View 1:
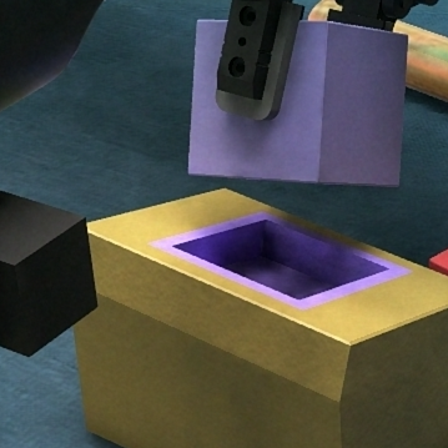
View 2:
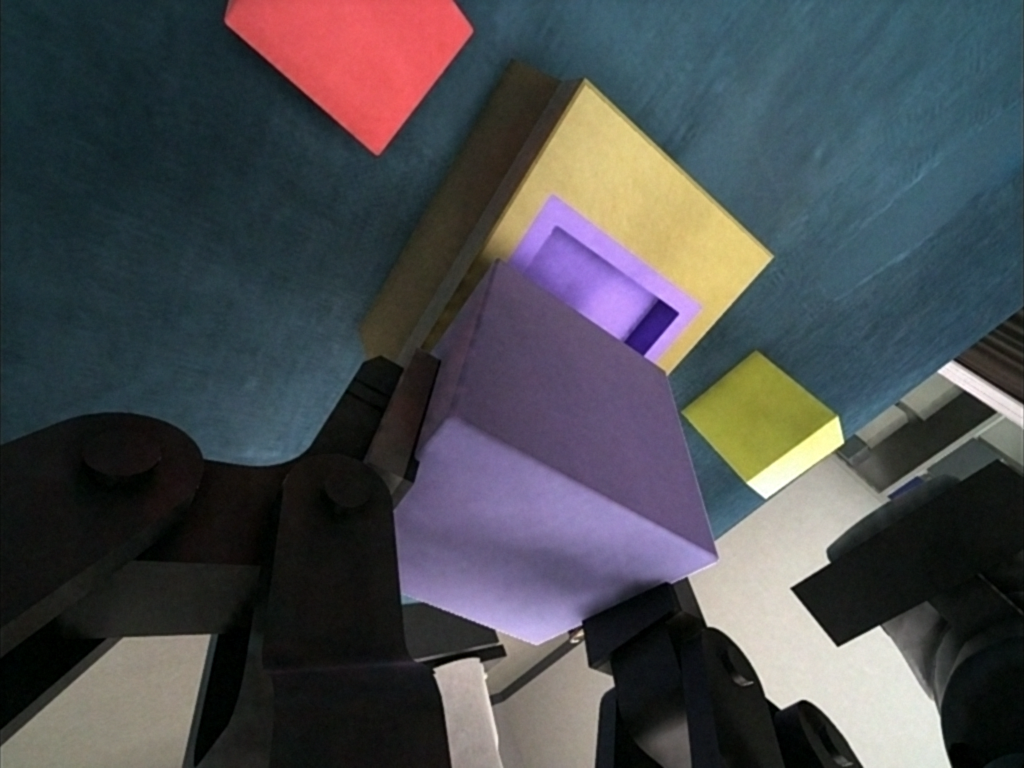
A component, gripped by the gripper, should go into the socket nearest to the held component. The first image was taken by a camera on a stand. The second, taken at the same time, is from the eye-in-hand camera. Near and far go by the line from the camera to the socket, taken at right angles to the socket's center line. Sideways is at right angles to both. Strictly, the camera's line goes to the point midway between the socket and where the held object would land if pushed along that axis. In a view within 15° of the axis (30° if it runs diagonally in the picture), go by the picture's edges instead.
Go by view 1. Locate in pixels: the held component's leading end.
(294, 181)
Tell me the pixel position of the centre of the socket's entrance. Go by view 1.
(281, 257)
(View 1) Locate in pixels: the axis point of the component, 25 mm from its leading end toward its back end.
(298, 104)
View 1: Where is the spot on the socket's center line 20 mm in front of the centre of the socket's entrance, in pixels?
(292, 199)
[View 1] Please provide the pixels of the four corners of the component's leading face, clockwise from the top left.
(186, 175), (273, 178), (399, 187), (317, 183)
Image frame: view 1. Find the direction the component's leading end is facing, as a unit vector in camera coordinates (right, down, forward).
[-0.06, 1.00, 0.05]
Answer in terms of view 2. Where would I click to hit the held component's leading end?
(525, 383)
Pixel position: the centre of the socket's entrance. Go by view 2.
(570, 342)
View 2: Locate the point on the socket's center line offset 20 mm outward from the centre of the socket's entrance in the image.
(592, 376)
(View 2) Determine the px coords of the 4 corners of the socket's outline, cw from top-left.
(555, 224), (680, 313), (581, 429), (456, 372)
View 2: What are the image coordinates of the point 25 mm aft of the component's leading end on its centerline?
(517, 455)
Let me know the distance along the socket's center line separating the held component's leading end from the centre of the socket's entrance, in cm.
2.01
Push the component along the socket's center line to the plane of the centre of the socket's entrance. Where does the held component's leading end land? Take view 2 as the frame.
(511, 347)
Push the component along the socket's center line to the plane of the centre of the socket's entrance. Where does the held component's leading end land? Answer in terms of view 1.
(284, 238)
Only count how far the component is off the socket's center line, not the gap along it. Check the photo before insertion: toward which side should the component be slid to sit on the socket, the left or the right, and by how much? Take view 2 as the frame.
The right, 16.6 mm
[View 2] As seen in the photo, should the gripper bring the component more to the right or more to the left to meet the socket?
It should bring it more to the right.
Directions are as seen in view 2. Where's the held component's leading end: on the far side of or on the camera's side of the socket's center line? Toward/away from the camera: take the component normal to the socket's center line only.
Camera's side
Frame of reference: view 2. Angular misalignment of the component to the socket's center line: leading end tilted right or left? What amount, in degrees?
18 degrees right
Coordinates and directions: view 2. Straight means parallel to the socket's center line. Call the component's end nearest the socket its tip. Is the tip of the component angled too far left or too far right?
Too far right
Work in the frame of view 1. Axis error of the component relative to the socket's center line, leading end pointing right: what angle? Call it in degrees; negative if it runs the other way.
7
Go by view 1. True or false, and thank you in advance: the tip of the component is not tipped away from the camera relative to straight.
True
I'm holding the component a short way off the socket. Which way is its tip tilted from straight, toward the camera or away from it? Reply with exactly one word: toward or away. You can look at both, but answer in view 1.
toward
